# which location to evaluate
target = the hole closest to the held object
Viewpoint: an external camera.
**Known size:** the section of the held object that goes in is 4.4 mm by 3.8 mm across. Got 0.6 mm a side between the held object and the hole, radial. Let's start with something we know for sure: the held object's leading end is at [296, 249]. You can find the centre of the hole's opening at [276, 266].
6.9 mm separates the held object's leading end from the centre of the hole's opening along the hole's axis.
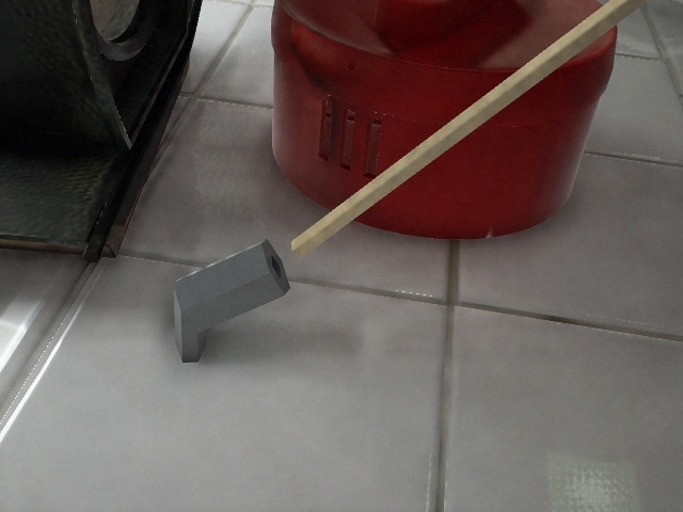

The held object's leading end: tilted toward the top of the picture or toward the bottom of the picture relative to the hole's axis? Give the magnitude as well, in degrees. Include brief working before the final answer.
Leading end at [296, 249]
50 mm back along its center line: [449, 134]
If it were straight, that would be at [473, 171]
The difference has a component of 42.5 px toward the top of the picture
At about 4.04 px/mm, that's 42.5 / 4.04 = 10.5 mm
Its back end leans asin(10.5 / 50) = 12° that way, so its leading end points toward the bottom of the picture
Answer: 12° down
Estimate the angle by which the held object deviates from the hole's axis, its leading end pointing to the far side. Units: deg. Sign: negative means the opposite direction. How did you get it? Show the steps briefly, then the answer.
If it were straight, the held object would be seen about 78° from end-on
It's seen about 69° from end-on
Its back end leans 78 - 69 = 9° to the near side, so its leading end points to the far side
Answer: 9
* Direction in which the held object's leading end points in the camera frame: [-0.76, 0.56, 0.32]
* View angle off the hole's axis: 76°
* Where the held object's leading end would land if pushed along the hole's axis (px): [272, 260]
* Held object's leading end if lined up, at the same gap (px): [299, 256]
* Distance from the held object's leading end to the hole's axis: 2.0 mm
